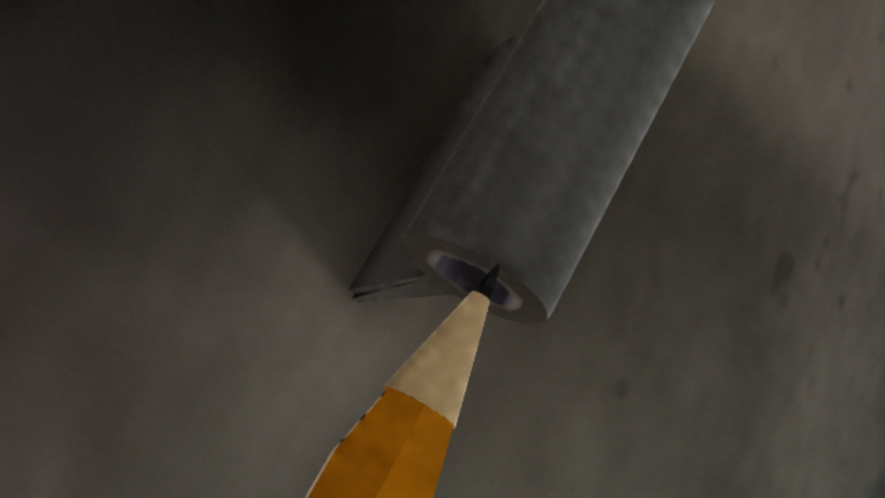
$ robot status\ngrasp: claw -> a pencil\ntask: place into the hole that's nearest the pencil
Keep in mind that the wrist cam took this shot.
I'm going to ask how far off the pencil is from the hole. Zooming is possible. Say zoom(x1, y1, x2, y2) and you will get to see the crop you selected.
zoom(220, 38, 680, 498)
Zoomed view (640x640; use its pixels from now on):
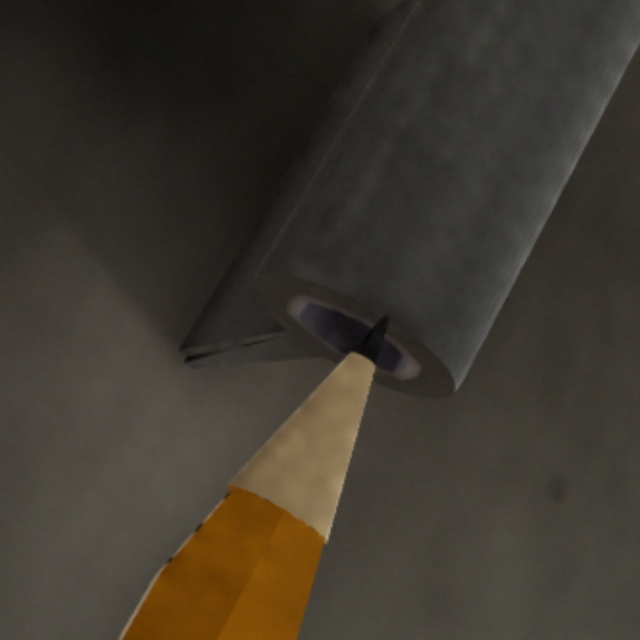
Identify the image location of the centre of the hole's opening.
(352, 338)
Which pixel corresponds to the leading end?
(386, 316)
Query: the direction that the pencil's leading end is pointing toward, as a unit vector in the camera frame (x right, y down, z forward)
[0.48, -0.83, 0.29]
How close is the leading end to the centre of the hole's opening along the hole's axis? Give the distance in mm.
1.0 mm
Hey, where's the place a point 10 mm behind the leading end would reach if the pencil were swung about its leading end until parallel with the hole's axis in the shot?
(287, 496)
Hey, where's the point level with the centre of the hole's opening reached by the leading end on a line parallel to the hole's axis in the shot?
(396, 300)
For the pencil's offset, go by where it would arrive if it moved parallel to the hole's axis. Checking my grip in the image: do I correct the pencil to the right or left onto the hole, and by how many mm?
Left, 1.0 mm
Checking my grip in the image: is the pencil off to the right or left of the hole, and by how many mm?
Right, 1.0 mm
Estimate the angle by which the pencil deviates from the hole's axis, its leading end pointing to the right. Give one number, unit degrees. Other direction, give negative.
0
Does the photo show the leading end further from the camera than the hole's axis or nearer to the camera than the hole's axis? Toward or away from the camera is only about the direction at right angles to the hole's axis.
nearer
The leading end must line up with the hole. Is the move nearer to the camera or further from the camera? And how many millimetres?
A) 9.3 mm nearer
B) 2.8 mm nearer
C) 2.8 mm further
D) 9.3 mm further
D
